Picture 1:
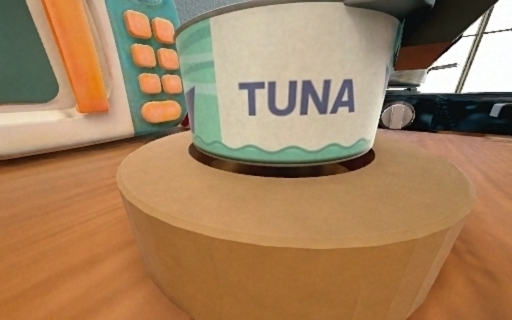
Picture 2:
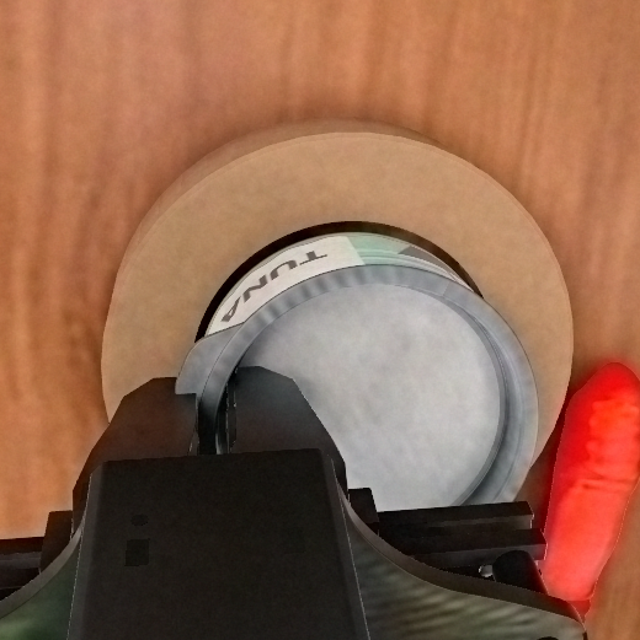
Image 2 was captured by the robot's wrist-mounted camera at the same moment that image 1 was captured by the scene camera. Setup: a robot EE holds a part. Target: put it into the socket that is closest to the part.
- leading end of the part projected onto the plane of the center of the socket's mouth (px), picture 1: (277, 141)
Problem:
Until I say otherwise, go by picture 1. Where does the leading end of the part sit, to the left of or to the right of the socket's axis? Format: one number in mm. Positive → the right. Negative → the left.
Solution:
0.4
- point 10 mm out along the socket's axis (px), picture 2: (354, 389)
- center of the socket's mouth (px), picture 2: (347, 371)
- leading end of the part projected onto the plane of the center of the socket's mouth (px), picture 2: (345, 371)
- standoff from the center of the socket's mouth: 2.4 mm
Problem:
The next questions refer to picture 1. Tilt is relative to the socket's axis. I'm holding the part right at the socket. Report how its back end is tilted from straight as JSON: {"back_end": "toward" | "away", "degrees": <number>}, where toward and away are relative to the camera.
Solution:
{"back_end": "toward", "degrees": 2}
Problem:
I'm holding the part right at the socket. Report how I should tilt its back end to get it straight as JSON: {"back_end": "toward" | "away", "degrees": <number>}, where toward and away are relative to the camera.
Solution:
{"back_end": "away", "degrees": 2}
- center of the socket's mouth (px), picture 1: (276, 141)
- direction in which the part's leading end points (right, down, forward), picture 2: [-0.19, -0.30, 0.94]
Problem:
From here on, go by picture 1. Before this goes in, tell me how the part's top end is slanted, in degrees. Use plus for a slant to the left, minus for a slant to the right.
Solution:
+2°
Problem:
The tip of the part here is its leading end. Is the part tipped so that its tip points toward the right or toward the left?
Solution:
Its tip points toward the right.
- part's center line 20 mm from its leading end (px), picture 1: (278, 81)
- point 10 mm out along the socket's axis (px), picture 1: (277, 116)
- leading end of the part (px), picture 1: (277, 135)
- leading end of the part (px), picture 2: (347, 375)
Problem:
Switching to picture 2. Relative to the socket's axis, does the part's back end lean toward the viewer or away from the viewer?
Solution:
toward
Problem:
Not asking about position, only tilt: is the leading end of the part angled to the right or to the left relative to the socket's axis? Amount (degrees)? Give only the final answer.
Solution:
left, 1°
